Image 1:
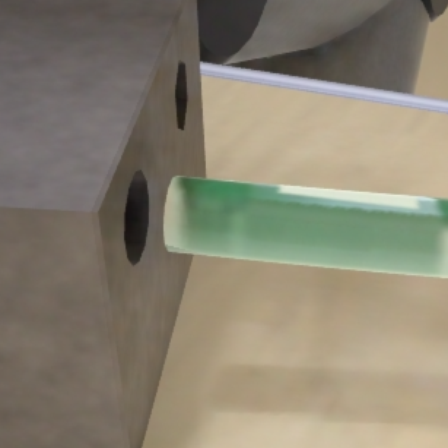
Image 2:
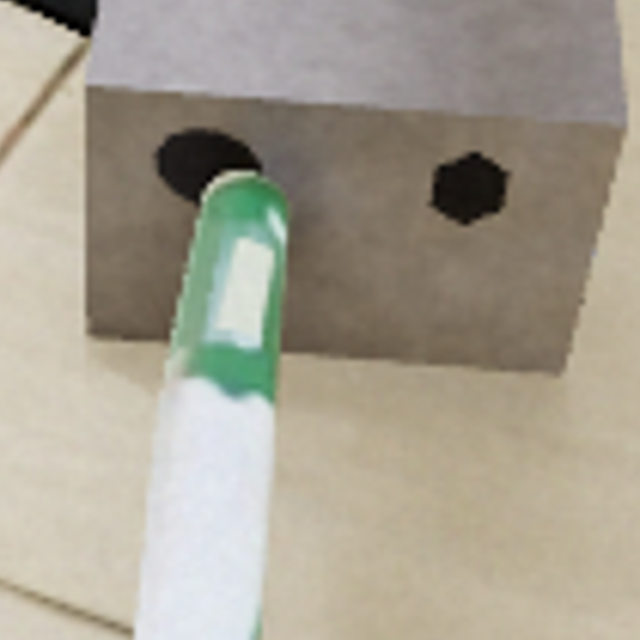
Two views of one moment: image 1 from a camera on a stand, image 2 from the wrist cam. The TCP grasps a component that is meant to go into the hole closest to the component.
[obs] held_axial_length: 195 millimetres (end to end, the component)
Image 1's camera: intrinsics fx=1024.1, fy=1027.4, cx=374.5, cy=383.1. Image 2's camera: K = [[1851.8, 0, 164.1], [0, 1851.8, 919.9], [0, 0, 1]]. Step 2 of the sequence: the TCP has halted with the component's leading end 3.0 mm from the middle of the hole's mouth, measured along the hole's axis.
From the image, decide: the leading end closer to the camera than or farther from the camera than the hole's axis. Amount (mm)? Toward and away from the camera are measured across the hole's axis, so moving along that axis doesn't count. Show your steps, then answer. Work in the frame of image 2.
Image 2: leading end at [247, 202], hole at [209, 169]
Image 1: leading end at [172, 213], hole at [137, 218]
Let g be the gap along the axis, d the offset away from image 2's camera, and s the offset to the right in image 2
s ≈ 5.2 mm
In image 2 it looks 3.3 mm out along the axis: 0.55 g + 0.83 d - 0.02 s = 3.3
In image 1 it looks 4.1 mm out along the axis: 0.98 g + 0.1 d + 0.18 s = 4.1
Solving: g = 3.0 mm, d = 2.1 mm
=> farther, 2.1 mm
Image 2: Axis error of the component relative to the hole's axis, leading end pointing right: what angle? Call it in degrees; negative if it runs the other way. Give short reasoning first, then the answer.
Leading end at [247, 202]
50 mm back along its center line: [212, 482]
If it were straight, that would be at [219, 476]
The difference has a component of 6.4 px left
At about 9.04 px/mm, that's 6.4 / 9.04 = 0.7 mm
Its rear end leans asin(0.7 / 50) = 1° that way, so its leading end points right
=> +1
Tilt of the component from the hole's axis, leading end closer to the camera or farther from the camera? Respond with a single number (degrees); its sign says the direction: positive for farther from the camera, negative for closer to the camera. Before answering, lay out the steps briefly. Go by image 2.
Leading end at [247, 202]
50 mm back along its center line: [212, 482]
If it were straight, that would be at [219, 476]
The difference has a component of 7.2 px farther from the camera
At about 6.89 px/mm, that's 7.2 / 6.89 = 1.0 mm
Its rear end leans asin(1.0 / 50) = 1° that way, so its leading end points closer to the camera
=> -1
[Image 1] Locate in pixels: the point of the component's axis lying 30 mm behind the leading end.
[416, 233]
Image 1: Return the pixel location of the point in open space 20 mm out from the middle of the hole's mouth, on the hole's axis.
[308, 227]
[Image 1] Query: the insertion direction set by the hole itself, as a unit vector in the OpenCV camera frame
[-1.00, -0.05, -0.03]
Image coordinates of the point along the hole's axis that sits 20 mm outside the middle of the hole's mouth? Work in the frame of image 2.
[197, 268]
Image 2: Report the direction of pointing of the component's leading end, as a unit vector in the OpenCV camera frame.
[0.10, -0.83, 0.55]
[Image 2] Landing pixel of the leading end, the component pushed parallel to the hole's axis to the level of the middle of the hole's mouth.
[248, 188]
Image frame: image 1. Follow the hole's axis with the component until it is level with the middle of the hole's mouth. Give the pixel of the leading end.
[147, 212]
